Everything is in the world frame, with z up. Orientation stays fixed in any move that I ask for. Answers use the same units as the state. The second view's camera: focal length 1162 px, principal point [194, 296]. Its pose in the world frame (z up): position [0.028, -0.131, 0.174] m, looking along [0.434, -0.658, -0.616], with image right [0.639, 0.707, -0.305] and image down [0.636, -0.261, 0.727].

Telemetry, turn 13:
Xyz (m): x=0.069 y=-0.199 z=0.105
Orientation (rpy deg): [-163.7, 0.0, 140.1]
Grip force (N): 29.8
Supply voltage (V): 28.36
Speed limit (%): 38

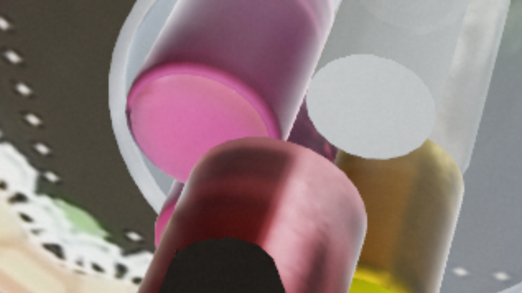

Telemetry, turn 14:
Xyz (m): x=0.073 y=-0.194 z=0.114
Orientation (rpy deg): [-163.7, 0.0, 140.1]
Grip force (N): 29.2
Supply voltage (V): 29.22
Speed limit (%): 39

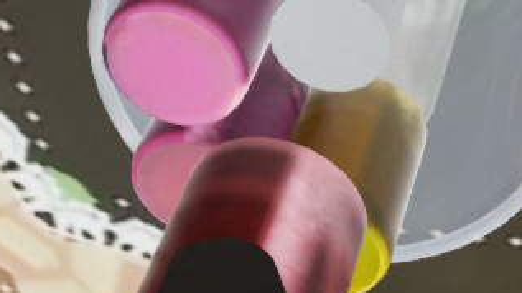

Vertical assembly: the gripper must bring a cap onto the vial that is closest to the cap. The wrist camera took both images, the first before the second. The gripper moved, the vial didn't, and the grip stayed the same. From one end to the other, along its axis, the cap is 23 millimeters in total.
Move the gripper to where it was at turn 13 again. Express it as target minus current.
x=-0.004 y=-0.005 z=-0.009
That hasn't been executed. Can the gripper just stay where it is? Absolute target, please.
x=0.073 y=-0.194 z=0.114
